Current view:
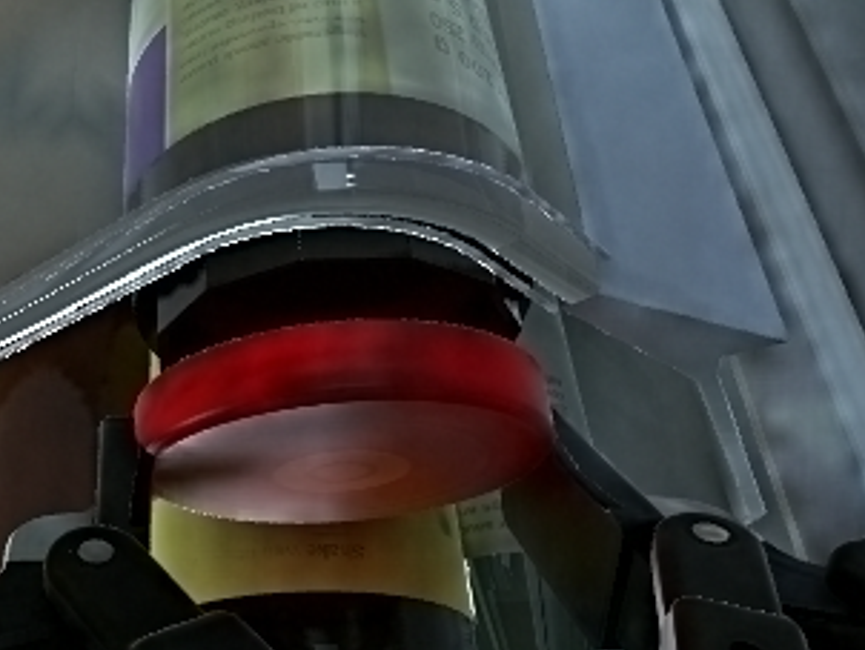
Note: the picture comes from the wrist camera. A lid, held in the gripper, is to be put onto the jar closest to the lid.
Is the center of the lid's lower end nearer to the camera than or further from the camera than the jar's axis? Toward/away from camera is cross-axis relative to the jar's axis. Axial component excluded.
further
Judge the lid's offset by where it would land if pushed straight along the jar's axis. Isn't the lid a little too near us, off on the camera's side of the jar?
No
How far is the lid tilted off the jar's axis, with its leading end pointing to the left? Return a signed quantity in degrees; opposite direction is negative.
1
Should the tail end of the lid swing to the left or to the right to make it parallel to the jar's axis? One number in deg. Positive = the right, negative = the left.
-1
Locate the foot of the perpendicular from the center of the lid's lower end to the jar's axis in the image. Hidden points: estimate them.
[337, 393]
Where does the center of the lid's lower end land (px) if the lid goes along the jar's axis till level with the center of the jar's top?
[329, 369]
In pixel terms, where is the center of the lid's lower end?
[333, 405]
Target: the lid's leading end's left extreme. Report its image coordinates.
[138, 423]
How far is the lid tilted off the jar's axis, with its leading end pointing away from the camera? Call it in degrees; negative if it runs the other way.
-3
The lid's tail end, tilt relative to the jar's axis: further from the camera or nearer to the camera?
further
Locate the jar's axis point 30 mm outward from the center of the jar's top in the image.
[352, 542]
